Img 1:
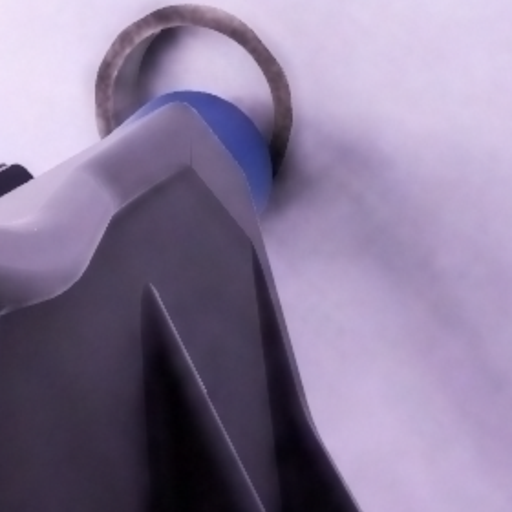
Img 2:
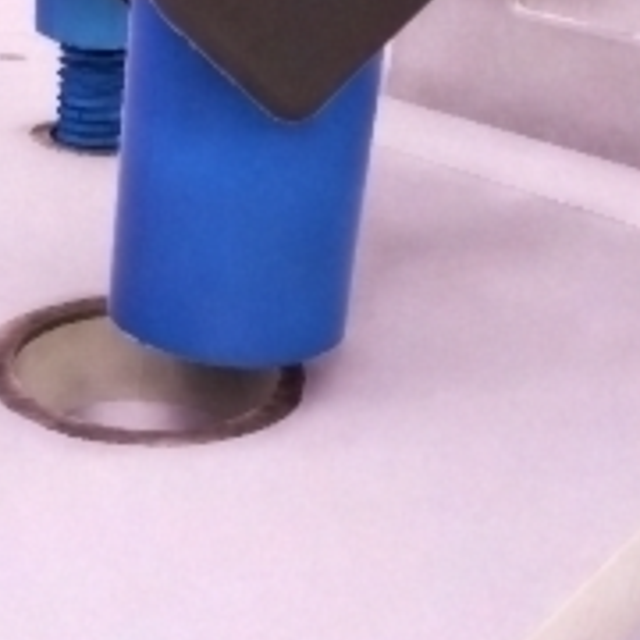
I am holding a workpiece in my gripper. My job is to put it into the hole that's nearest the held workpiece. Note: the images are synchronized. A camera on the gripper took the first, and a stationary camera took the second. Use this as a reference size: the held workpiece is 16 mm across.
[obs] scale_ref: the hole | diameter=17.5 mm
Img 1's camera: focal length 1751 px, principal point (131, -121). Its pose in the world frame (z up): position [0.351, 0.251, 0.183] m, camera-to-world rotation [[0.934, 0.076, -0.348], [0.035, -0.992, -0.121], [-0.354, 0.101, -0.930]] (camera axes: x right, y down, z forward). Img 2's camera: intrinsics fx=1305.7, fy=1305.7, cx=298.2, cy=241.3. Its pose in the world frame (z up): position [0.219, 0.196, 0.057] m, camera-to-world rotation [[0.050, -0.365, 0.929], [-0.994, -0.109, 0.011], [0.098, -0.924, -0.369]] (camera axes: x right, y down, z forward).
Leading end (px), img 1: (195, 166)
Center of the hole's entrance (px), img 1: (191, 110)
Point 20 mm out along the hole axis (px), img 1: (120, 158)
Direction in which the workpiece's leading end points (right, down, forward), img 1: [0.30, -0.12, 0.95]
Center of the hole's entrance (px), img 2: (147, 363)
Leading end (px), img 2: (226, 321)
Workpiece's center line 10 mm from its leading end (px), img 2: (242, 178)
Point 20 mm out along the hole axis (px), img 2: (165, 72)
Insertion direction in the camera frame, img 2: [-0.10, 0.92, 0.37]
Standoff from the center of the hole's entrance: 2.9 mm
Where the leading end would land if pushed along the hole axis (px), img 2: (223, 360)
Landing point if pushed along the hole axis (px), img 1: (204, 159)

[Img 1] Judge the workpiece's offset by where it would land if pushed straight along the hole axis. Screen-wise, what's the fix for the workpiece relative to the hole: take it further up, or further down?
Take it further up on the screen.

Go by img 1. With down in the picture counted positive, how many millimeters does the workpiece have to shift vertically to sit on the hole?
-5.0 mm

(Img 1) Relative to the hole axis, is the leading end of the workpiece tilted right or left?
Left

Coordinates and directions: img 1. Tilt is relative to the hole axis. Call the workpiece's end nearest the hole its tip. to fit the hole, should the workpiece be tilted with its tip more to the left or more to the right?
right

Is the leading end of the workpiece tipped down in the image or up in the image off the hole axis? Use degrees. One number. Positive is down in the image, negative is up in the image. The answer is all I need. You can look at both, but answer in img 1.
-1

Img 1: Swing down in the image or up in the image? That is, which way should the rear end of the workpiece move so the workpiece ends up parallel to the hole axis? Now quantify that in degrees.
Up, 1°

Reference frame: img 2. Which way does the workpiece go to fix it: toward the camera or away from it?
Toward the camera, 1.2 mm.

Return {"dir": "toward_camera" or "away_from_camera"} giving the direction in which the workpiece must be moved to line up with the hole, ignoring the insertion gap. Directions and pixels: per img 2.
{"dir": "toward_camera"}

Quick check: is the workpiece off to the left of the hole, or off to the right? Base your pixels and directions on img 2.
It's off to the right.

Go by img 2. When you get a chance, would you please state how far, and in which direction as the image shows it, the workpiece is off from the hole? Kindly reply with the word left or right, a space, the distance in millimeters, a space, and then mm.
right 5.1 mm
